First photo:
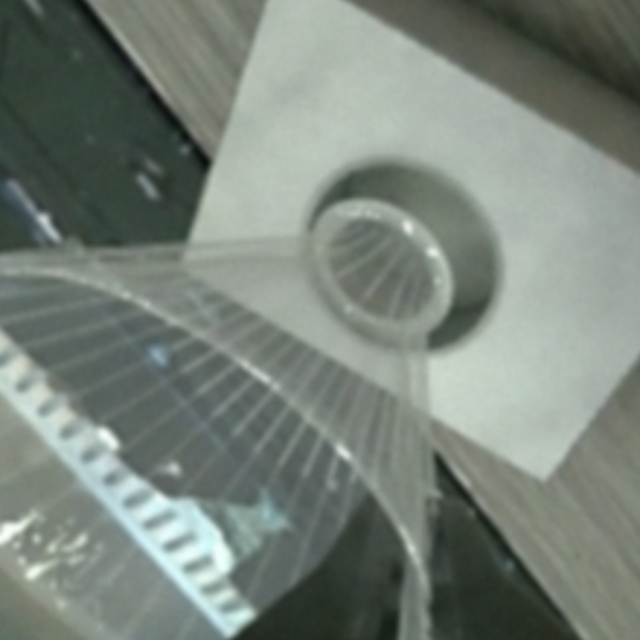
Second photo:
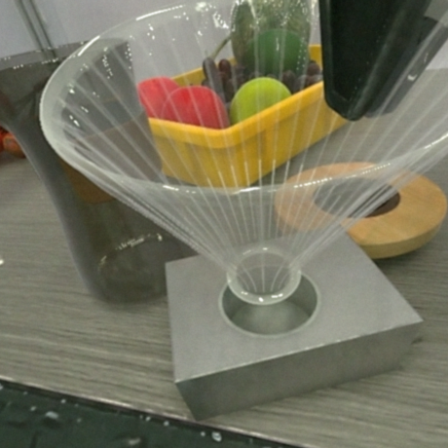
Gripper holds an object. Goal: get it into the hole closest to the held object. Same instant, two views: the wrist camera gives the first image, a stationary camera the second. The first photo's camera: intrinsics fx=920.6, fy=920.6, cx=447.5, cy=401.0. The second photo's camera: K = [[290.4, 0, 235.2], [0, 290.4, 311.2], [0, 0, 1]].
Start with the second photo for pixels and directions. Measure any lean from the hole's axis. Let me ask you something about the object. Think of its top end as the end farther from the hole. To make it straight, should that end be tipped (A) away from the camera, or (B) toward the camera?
A
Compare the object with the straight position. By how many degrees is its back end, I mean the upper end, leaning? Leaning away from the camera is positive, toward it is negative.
-11°
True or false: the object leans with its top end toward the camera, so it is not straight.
True
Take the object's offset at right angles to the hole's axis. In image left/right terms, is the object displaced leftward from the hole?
Yes
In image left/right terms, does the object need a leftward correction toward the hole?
No
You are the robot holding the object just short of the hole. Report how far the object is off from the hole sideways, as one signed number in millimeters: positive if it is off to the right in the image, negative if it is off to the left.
-2.0 mm
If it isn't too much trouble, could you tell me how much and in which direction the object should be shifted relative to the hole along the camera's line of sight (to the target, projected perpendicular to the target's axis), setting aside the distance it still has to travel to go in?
2.9 mm toward the camera
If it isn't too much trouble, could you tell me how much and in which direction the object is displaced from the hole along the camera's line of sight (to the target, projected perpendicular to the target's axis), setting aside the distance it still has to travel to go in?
2.9 mm away from the camera
